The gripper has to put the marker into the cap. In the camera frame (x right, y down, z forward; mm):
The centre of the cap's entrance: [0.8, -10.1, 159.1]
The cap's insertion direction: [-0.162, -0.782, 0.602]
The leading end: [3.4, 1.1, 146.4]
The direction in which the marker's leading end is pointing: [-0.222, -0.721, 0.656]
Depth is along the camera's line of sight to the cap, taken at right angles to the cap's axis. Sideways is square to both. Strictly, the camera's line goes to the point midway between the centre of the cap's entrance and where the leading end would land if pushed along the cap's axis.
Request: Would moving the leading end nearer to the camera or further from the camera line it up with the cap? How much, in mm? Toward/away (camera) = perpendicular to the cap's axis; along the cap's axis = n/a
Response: Further, 3.2 mm
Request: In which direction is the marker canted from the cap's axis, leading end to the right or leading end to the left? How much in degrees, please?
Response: Left, 4°
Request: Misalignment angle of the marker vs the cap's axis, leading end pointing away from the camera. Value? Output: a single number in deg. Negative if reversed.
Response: +4
